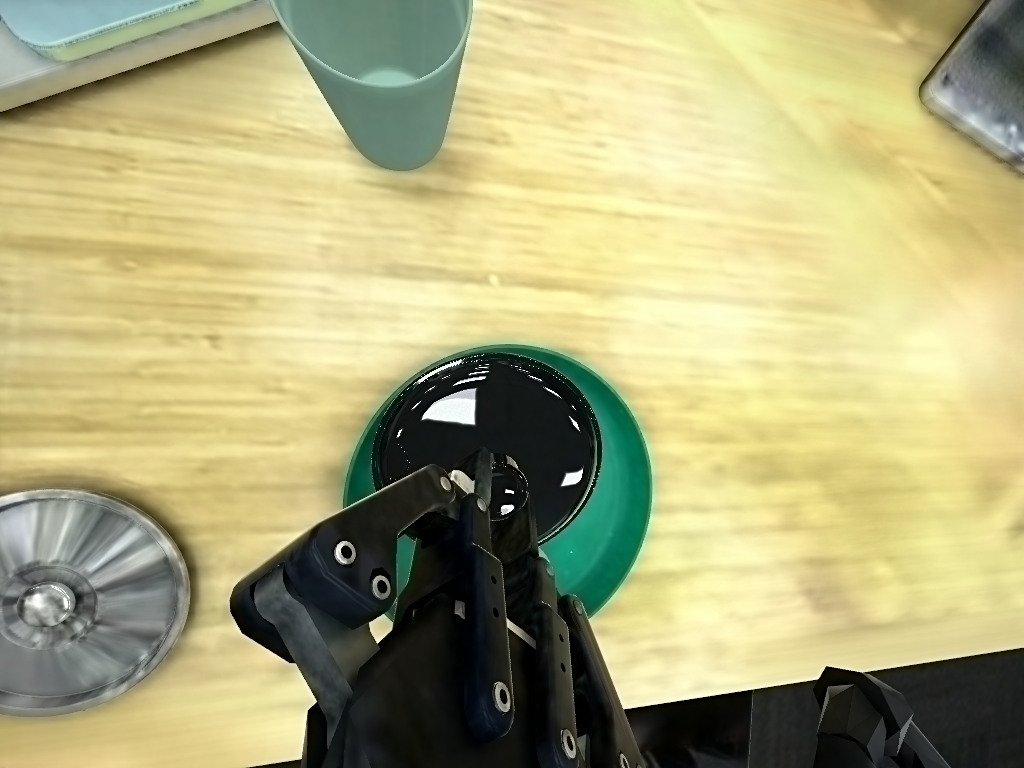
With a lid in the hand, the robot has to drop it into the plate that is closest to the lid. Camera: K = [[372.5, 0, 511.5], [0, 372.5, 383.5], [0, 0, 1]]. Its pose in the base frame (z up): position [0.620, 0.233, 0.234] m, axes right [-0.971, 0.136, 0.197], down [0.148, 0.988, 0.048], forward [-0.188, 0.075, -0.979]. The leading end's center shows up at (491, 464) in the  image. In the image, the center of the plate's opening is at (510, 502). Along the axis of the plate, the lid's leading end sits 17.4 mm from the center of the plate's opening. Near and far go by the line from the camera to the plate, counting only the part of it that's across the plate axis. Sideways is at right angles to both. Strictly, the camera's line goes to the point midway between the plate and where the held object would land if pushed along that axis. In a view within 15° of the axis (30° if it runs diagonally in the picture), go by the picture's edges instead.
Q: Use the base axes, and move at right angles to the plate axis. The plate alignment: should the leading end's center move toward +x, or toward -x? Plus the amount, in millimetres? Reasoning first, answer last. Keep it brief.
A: Move to the right ≈ -0.9 mm, along [-0.94, -0.34, 0.00]
Move away from the viewer ≈ 31.1 mm, along [-0.34, 0.94, 0.00]
x: -0.9 × -0.94 + 31.1 × -0.34 = -9.7 mm
Final answer: -x, 9.7 mm
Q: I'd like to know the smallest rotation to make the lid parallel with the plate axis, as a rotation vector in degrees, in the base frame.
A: [14, -5, 0]
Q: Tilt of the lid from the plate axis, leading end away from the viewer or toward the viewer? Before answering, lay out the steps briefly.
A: Leading end at (491, 464)
20 mm back along its center line: (495, 485)
If it were straight, that would be at (497, 475)
The difference has a component of 7.9 px away from the viewer
At about 2.01 px/mm, that's 7.9 / 2.01 = 3.9 mm
Its rear end leans asin(3.9 / 20) = 11° that way, so its leading end points toward the viewer
Final answer: toward
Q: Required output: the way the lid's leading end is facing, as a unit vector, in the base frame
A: [-0.08, -0.24, -0.97]
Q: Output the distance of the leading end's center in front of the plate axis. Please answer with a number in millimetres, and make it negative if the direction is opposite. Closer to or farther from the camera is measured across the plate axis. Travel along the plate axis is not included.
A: 31.1
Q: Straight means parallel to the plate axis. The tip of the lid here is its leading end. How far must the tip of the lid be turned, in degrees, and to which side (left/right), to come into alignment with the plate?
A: 9 degrees, left
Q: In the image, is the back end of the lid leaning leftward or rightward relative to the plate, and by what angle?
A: Leftward, 9°
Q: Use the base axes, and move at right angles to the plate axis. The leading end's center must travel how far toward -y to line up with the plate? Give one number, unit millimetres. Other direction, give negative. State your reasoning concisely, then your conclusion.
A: Move to the right ≈ -0.9 mm, along [-0.94, -0.34, 0.00]
Move away from the viewer ≈ 31.1 mm, along [-0.34, 0.94, 0.00]
y: -0.9 × -0.34 + 31.1 × 0.94 = 29.5 mm
Final answer: -29.5
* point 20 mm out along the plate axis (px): (517, 515)
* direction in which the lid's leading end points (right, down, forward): [-0.14, -0.29, 0.95]
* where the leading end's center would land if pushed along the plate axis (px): (487, 456)
